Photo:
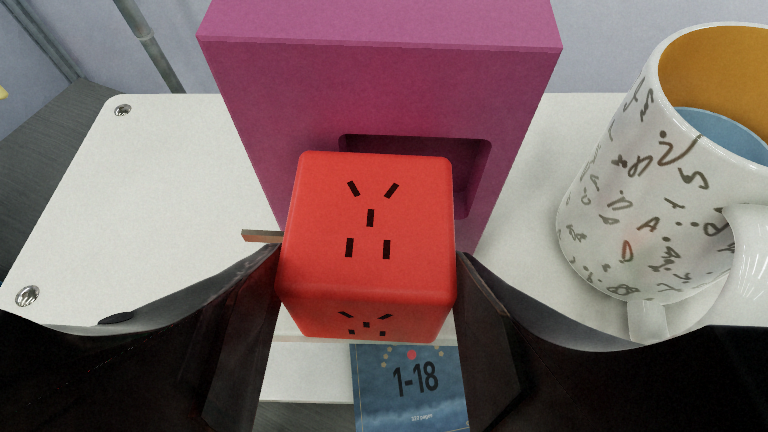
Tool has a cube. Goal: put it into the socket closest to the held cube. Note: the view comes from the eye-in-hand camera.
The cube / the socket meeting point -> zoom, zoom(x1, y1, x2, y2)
zoom(230, 20, 590, 380)
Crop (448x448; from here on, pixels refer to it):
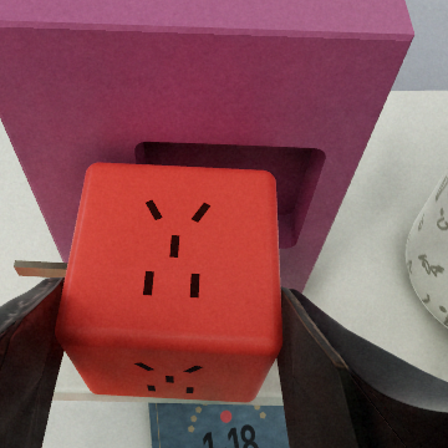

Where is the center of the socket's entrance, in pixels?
[225, 202]

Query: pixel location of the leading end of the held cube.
[181, 213]

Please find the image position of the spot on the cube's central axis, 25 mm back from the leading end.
[177, 273]

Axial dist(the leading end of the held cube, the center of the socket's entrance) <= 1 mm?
no

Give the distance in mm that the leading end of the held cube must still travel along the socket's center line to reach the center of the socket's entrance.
4.3 mm

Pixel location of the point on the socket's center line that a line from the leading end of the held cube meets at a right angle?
[224, 211]

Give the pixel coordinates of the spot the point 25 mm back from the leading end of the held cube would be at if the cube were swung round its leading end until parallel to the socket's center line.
[177, 273]

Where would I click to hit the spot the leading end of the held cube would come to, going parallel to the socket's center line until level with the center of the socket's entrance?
[182, 203]

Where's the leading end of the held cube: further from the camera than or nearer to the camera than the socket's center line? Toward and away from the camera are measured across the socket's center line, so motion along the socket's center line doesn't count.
further

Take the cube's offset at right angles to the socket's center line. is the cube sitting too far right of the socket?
no

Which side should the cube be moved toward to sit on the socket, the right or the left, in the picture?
right

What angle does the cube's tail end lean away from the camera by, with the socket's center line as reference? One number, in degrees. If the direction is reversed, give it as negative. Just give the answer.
1

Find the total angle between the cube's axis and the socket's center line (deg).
1
